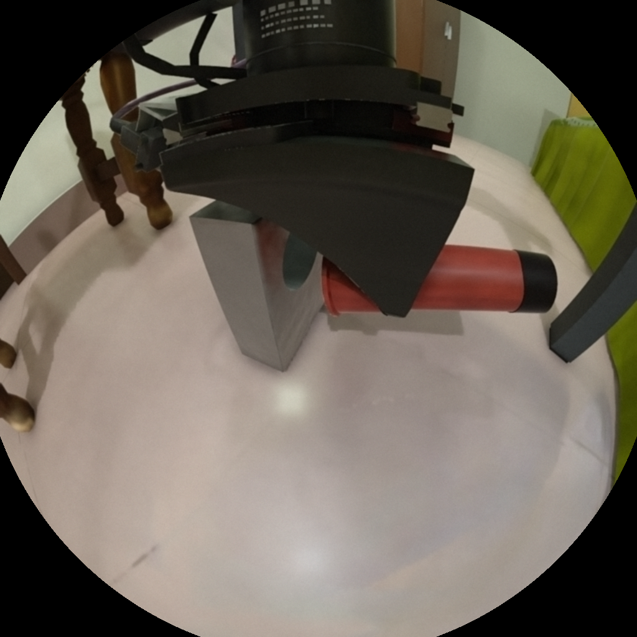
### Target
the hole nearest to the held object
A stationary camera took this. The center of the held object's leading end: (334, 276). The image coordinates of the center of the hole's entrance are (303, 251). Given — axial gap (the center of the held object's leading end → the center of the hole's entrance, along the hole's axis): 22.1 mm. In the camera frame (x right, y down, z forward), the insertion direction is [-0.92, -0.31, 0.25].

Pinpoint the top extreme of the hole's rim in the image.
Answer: (314, 212)
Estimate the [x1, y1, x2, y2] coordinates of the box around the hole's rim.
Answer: [282, 210, 319, 290]
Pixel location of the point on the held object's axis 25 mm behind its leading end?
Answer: (376, 276)
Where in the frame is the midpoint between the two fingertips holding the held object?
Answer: (384, 282)
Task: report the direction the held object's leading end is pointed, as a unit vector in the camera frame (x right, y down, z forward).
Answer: [-0.93, -0.03, 0.36]
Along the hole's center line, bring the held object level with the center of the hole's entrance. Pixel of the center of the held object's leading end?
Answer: (300, 267)
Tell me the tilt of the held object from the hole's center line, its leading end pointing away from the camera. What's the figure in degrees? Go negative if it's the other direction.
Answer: 4
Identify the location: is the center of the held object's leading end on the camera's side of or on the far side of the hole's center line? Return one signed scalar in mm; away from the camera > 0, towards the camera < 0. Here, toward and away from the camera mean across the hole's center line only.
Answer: 2.1
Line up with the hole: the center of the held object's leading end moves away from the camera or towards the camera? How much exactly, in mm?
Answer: 2.1 mm towards
